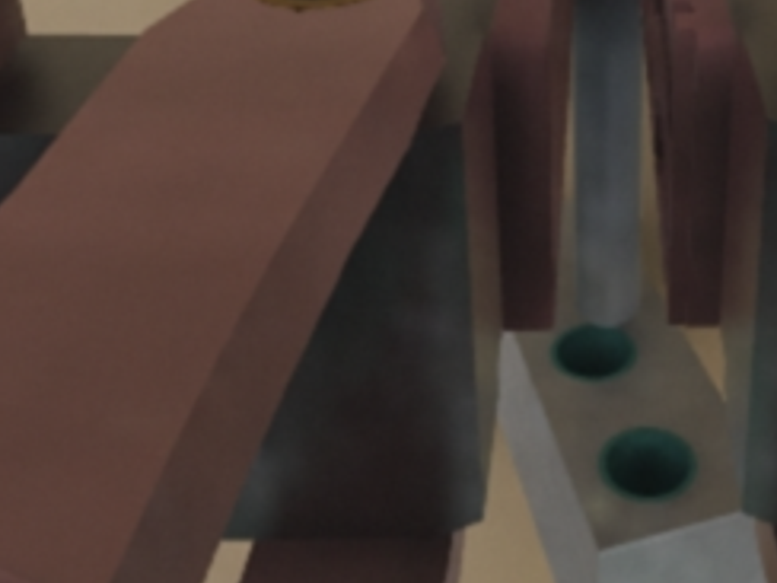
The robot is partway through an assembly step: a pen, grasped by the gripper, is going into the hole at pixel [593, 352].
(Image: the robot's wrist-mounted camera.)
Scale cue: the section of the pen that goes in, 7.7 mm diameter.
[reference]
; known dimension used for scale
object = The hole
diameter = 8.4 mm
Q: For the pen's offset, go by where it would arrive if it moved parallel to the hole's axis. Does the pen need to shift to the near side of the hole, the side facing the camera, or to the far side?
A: near
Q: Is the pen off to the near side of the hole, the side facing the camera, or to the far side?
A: far
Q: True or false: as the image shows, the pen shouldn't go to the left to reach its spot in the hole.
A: False
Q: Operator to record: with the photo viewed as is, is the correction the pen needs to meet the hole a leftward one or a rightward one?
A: Leftward
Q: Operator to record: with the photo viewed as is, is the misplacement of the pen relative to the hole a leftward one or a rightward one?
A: Rightward
